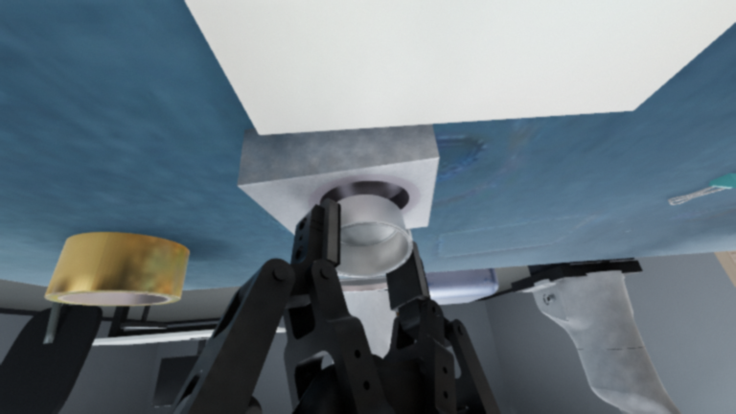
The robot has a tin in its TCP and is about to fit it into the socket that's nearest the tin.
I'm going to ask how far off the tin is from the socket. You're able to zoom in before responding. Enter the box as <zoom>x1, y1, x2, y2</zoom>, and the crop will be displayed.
<zoom>280, 110, 460, 290</zoom>
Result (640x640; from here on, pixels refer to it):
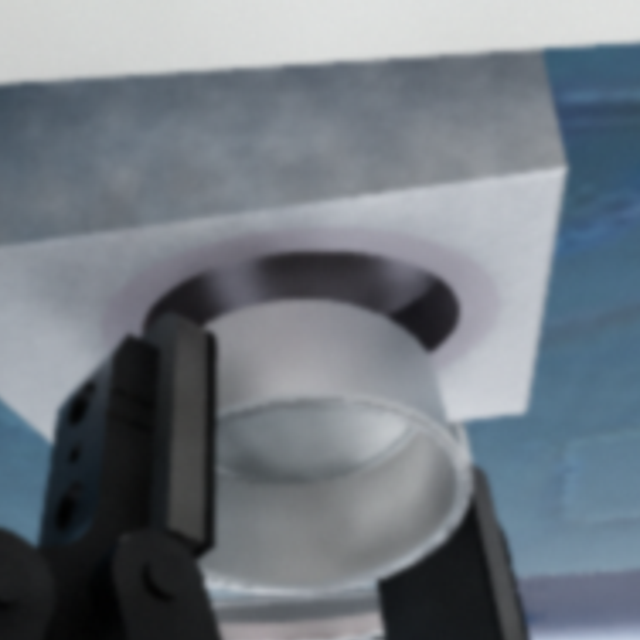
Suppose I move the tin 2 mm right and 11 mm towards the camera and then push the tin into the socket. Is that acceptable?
Not yet. Tilt the tin's rear end 19° away from the camera, pivoting on its leading end. Then make that move, and guide it straight in.
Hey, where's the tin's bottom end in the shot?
(294, 398)
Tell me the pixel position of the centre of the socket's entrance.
(302, 331)
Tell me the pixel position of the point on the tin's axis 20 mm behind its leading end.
(303, 500)
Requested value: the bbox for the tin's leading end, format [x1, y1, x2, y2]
[149, 295, 436, 483]
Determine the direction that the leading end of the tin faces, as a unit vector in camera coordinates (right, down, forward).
[-0.08, -0.72, 0.69]
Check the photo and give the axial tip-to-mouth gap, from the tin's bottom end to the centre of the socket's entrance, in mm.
7 mm
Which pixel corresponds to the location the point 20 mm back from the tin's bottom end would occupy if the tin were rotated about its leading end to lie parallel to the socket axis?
(303, 518)
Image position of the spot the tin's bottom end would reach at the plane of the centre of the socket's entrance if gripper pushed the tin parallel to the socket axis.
(291, 359)
